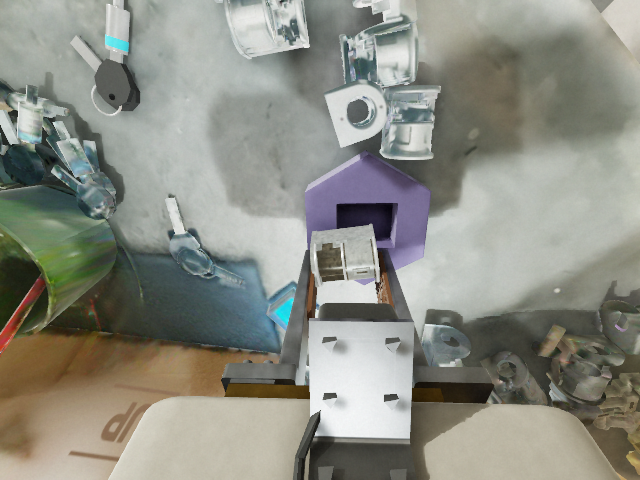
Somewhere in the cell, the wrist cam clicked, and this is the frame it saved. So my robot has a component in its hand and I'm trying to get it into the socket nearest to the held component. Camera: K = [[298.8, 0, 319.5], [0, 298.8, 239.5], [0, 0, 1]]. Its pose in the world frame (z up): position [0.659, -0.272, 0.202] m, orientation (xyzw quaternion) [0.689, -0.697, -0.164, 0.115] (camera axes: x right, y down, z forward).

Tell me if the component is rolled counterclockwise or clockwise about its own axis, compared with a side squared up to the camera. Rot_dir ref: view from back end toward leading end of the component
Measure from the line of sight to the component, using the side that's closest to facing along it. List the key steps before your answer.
Across its leading end, its midline runs from (316, 249) to (373, 243)
Square to the camera, that would run from (315, 247) to (373, 245)
So it's rolled about 5° counterclockwise
Answer: counterclockwise
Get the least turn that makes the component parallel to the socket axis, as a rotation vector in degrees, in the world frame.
[-1, 9, 0]
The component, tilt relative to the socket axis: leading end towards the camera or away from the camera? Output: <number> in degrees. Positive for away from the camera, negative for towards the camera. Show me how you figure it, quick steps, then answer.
Leading end at (344, 246)
20 mm back along its center line: (345, 265)
If it were straight, that would be at (344, 260)
The difference has a component of 5.0 px away from the camera
At about 1.56 px/mm, that's 5.0 / 1.56 = 3.2 mm
Its back end leans asin(3.2 / 20) = 9° that way, so its leading end points towards the camera
Answer: -9
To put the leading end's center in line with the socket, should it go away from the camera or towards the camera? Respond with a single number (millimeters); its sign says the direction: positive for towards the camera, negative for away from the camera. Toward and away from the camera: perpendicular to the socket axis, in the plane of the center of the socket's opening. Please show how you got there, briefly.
Leading end at (344, 246), socket at (366, 226)
Gap along the axis ≈ 5.9 mm
Pushed straight in, it lands at (344, 242)
Its miss has a component of 14.2 px away from the camera
Scale that way ≈ 1.45 px/mm
Offset = 14.2 / 1.45 = 9.8 mm
Answer: 9.8
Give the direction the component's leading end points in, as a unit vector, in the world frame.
[0.16, 0.02, -0.99]
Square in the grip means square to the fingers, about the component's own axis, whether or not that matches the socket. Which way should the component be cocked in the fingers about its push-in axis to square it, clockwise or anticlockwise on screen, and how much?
clockwise, 8°
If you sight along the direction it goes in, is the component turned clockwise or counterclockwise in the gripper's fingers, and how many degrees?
Counterclockwise, 8 degrees
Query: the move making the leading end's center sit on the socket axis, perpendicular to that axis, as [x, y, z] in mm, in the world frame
[11.6, -13.5, 0.0]
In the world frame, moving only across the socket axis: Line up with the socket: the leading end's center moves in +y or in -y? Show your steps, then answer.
Move right ≈ 14.9 mm, along [0.13, -0.99, 0.00]
Move away from the camera ≈ -9.8 mm, along [-0.99, -0.13, 0.00]
y: 14.9 × -0.99 + -9.8 × -0.13 = -13.5 mm
Answer: -y
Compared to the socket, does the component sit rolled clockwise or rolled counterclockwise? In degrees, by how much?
counterclockwise, 8°
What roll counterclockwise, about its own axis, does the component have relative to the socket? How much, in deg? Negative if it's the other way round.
8
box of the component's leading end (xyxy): [312, 223, 375, 267]
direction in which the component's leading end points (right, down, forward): [0.05, -0.53, 0.85]
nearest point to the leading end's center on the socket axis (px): (366, 229)
